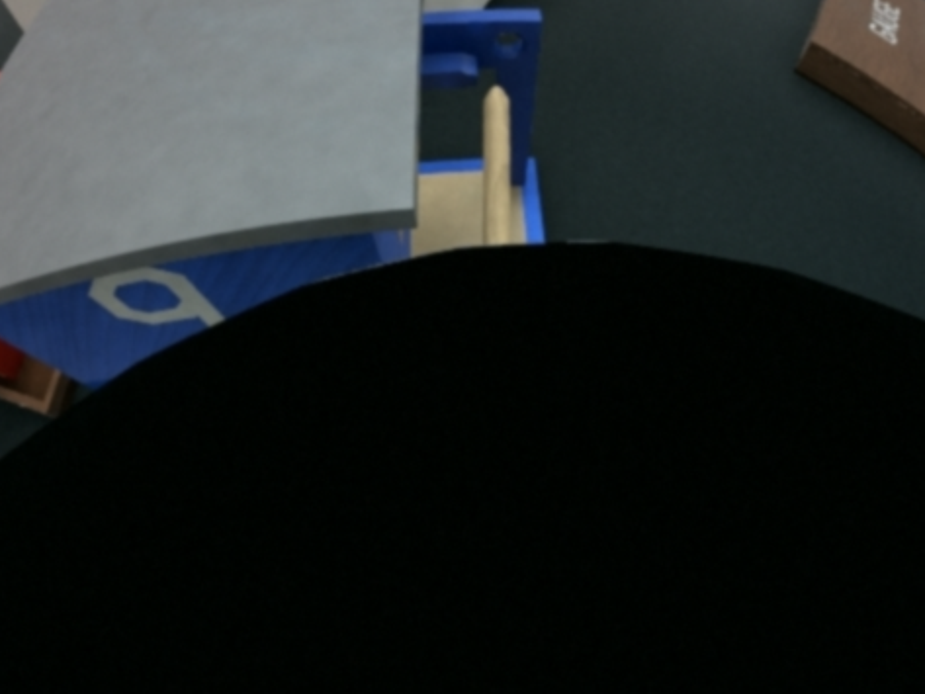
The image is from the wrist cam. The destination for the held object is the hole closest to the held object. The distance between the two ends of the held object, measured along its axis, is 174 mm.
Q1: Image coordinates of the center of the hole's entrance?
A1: (508, 45)

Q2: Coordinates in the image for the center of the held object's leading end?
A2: (496, 89)

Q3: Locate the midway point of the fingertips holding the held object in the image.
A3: (497, 578)

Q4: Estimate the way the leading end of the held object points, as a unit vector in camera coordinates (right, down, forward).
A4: [0.00, -1.00, 0.00]

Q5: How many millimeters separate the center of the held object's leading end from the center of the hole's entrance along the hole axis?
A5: 22 mm

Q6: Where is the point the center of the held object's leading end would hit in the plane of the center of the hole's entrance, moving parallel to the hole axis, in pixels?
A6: (492, 49)

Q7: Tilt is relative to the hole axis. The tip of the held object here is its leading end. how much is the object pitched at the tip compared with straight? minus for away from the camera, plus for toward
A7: +10.3°

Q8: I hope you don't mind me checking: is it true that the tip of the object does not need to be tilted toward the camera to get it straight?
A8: Yes

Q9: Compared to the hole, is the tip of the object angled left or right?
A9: Right.

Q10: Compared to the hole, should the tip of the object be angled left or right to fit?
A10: Left.

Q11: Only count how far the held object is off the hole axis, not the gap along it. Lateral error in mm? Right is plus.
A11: -6 mm

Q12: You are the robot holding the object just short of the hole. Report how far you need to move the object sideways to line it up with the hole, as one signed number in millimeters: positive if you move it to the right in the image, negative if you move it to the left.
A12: +6 mm

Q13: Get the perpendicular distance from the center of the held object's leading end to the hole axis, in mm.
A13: 6
